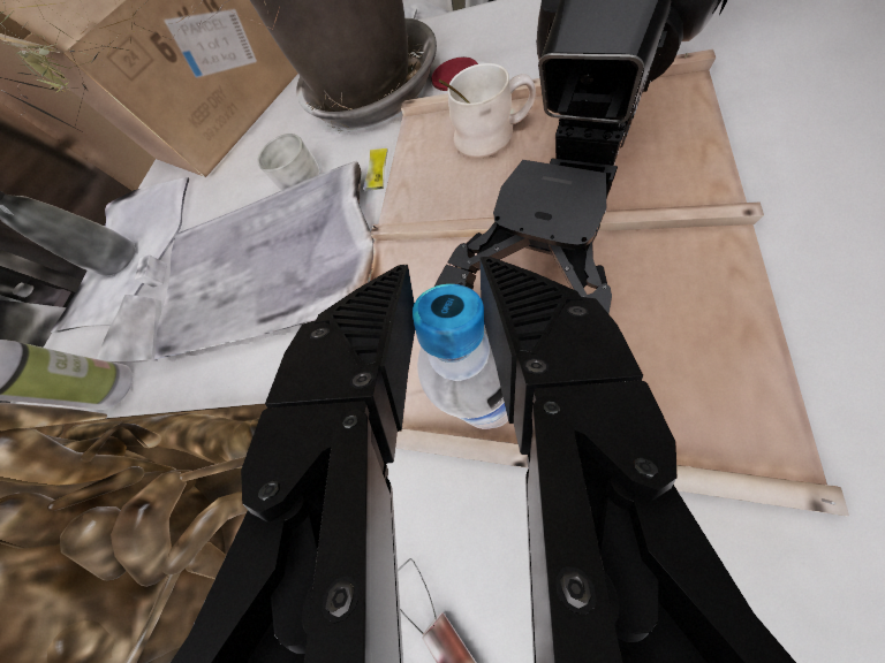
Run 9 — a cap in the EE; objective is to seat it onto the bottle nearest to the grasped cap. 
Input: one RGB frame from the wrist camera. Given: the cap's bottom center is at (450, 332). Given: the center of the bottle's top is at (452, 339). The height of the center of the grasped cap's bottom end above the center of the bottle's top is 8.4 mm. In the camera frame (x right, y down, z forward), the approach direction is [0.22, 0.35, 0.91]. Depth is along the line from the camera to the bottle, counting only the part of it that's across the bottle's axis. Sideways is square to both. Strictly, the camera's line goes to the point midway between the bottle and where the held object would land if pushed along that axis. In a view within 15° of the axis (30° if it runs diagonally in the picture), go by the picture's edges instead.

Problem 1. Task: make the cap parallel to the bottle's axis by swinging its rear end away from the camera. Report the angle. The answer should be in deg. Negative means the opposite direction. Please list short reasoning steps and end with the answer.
Bottom at (450, 332)
10 mm back along its center line: (448, 317)
If it were straight, that would be at (445, 323)
The difference has a component of 5.0 px farther from the camera
At about 2.07 px/mm, that's 5.0 / 2.07 = 2.4 mm
Its rear end leans asin(2.4 / 10) = 14° that way, so its bottom points closer to the camera
Answer: -14
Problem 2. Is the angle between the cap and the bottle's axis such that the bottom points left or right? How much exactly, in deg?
15° left
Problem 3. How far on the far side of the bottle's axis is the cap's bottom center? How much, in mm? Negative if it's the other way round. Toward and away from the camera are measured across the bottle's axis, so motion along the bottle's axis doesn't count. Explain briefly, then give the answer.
Bottom at (450, 332), bottle at (452, 339)
Gap along the axis ≈ 8.4 mm
Pushed straight on, it lands at (453, 338)
Its miss has a component of 0.8 px farther from the camera
Scale that way ≈ 1.9 px/mm
Offset = 0.8 / 1.9 = 0.4 mm
Answer: 0.4
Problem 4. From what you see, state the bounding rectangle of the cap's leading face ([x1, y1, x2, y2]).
[417, 308, 483, 359]
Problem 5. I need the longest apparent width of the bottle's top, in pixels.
51
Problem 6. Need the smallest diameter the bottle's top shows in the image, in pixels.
47
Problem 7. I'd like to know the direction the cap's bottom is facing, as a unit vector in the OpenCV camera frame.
[0.09, 0.65, 0.76]
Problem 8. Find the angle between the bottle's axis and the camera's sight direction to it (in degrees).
22
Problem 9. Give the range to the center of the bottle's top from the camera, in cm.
14.5 cm
